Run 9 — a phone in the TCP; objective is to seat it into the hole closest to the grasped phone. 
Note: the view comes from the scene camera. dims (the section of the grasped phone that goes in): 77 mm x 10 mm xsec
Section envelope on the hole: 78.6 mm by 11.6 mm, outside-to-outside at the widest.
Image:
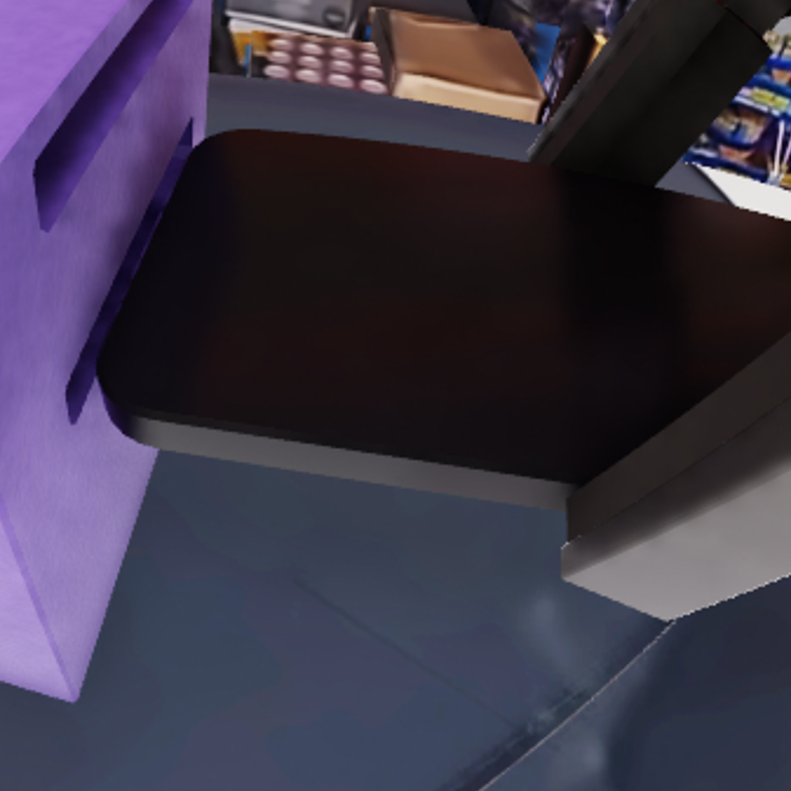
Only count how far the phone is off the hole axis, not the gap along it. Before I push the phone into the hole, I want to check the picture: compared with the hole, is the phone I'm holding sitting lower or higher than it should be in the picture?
lower
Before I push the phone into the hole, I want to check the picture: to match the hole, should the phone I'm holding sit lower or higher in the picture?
higher
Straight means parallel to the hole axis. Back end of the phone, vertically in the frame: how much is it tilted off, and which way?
5°, up
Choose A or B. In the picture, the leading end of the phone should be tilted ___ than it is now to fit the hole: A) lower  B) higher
B
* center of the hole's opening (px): (141, 246)
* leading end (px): (150, 254)
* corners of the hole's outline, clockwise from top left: (193, 112), (192, 155), (71, 434), (64, 390)
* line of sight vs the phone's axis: 73°
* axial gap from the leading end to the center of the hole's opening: 2.7 mm
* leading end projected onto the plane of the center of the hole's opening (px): (136, 251)
